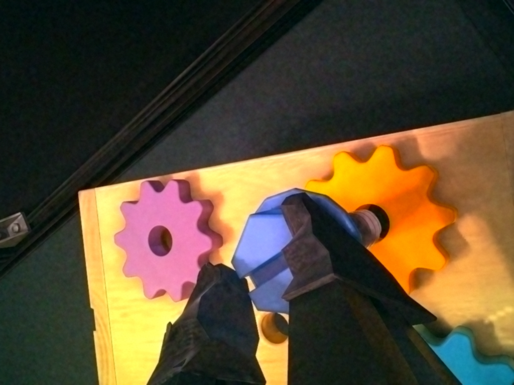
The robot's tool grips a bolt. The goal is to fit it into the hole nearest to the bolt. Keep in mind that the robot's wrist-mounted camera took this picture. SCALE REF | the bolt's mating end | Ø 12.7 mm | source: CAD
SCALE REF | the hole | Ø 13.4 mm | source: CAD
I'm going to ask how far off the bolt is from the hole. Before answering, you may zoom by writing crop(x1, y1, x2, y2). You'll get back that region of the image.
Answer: crop(310, 180, 410, 280)
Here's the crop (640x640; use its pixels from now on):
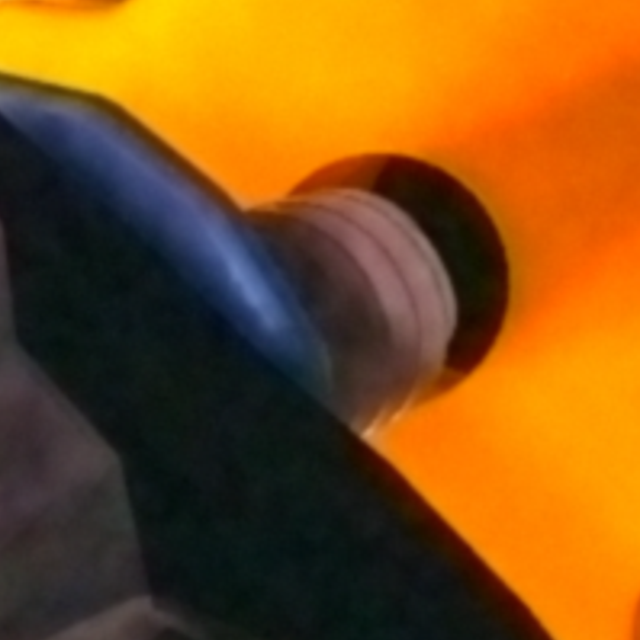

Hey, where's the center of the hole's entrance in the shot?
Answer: x=381, y=279

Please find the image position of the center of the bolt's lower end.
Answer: x=358, y=288

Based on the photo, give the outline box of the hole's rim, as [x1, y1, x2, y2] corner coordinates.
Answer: [259, 153, 507, 405]

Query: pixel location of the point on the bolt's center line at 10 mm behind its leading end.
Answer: x=286, y=317

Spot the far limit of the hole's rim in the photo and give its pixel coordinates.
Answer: x=263, y=311

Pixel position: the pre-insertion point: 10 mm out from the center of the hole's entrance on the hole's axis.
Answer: x=323, y=295

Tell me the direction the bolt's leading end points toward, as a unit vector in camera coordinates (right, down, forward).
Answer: [0.54, -0.09, 0.84]

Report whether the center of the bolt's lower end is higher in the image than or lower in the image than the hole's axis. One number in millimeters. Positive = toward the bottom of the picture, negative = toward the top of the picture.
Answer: 0.2

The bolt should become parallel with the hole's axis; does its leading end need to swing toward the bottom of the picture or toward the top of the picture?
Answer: Down

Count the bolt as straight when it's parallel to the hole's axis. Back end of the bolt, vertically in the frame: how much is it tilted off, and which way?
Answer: 3°, down

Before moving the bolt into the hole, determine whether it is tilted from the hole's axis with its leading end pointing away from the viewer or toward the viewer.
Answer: Toward

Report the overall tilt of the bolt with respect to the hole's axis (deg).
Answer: 5 degrees
